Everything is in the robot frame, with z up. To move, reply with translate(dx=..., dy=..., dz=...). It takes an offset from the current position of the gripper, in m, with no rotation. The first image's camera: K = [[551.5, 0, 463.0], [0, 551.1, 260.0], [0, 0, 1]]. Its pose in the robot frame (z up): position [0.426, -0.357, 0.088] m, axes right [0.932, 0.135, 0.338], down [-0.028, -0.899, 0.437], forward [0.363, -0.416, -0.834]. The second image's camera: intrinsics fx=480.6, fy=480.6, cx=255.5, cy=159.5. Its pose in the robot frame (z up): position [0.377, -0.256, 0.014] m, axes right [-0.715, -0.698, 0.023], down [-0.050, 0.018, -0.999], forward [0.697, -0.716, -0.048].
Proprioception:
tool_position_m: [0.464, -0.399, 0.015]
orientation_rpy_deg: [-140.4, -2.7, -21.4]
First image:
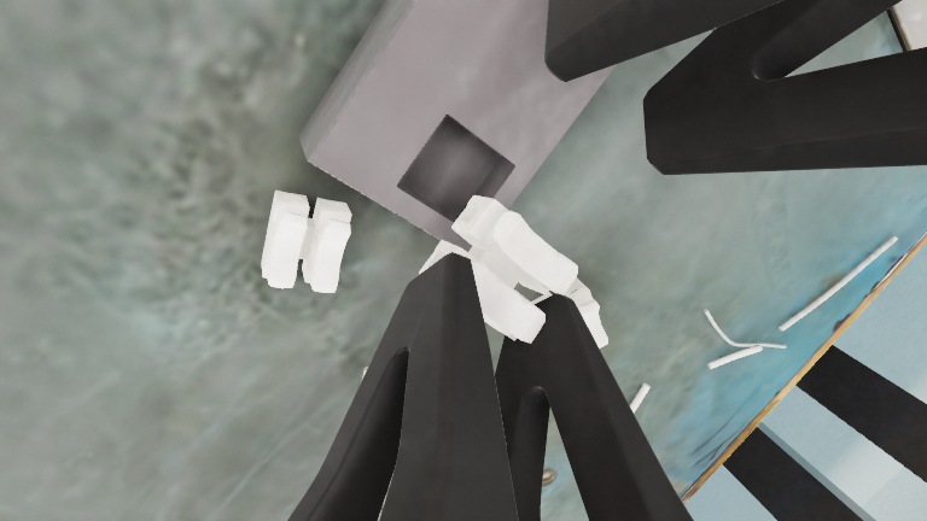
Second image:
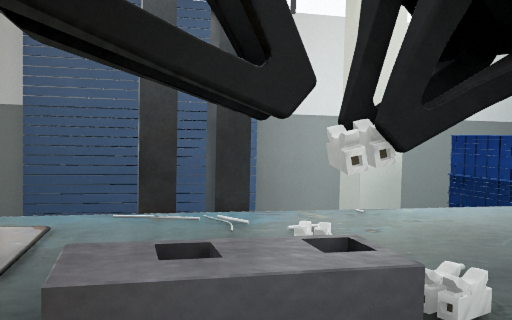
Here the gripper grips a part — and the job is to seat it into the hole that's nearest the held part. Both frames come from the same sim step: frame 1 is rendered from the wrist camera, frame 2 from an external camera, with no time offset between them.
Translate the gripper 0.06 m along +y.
translate(dx=0.000, dy=0.060, dz=0.000)
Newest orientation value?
[-140.4, -2.7, -21.4]
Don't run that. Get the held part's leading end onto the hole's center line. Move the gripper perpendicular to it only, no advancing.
translate(dx=0.003, dy=0.008, dz=0.000)
